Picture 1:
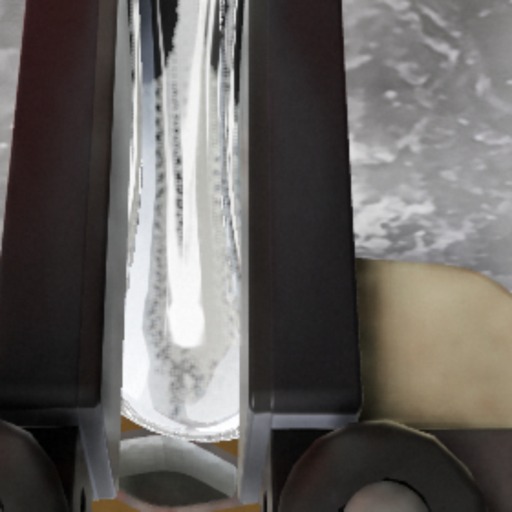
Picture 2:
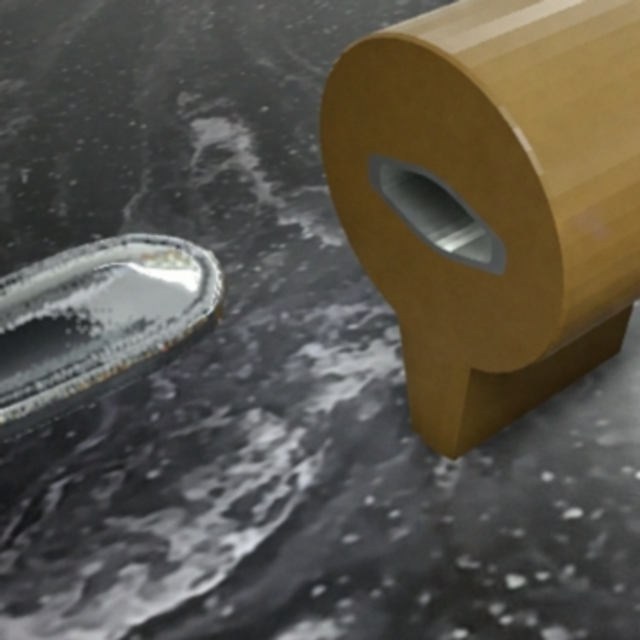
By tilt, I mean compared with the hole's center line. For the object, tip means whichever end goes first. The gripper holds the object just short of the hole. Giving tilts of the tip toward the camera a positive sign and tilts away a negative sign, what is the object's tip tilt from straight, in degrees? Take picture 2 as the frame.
+2°
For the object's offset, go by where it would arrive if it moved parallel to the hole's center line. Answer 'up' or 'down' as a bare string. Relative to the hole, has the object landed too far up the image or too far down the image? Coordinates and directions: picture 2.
up
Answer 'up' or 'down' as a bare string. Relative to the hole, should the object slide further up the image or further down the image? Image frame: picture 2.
down
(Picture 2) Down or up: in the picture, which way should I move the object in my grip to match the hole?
down
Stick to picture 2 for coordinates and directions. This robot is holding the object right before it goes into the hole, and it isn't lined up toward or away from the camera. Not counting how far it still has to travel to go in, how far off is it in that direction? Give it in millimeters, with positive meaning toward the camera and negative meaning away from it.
-1 mm
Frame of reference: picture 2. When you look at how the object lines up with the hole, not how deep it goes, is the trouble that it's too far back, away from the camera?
Yes
